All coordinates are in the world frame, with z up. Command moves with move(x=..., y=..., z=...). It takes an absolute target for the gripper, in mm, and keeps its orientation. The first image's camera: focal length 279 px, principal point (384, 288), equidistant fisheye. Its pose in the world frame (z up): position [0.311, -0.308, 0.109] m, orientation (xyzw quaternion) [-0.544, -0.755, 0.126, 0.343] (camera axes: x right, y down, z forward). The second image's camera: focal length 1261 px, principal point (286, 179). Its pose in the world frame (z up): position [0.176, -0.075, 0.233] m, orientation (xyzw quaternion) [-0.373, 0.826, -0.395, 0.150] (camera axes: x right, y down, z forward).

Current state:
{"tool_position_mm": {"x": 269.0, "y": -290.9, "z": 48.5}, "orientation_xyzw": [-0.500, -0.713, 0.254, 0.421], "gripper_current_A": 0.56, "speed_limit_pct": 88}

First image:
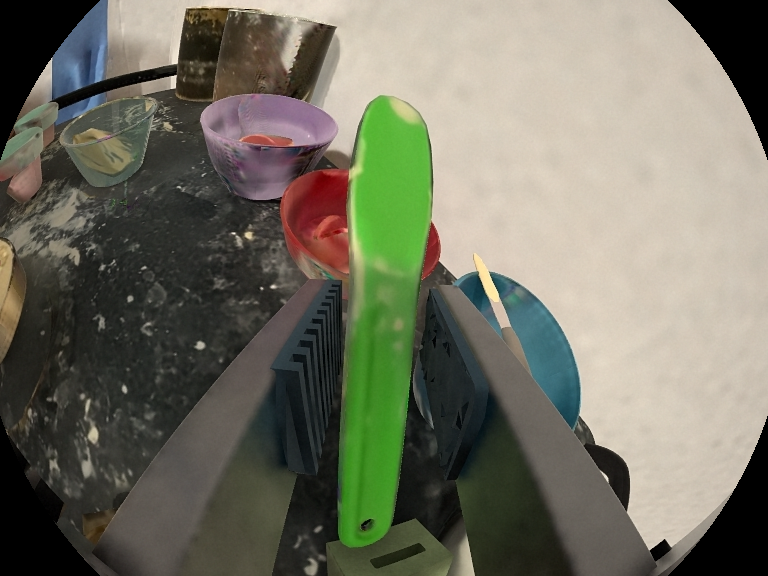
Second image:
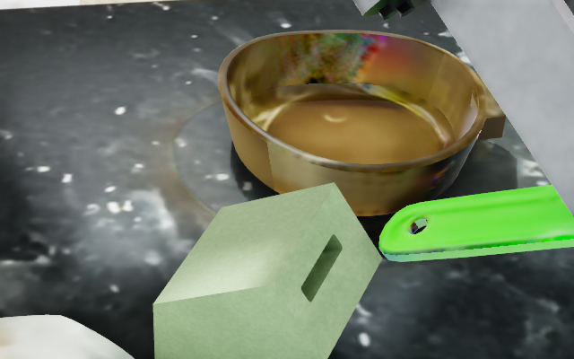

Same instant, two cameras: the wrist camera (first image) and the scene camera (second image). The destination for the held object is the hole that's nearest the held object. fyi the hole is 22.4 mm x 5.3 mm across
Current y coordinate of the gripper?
-290.9
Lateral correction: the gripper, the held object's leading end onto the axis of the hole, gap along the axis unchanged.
move(x=265.0, y=-278.0, z=49.9)
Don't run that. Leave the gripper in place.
move(x=269.0, y=-290.9, z=48.5)
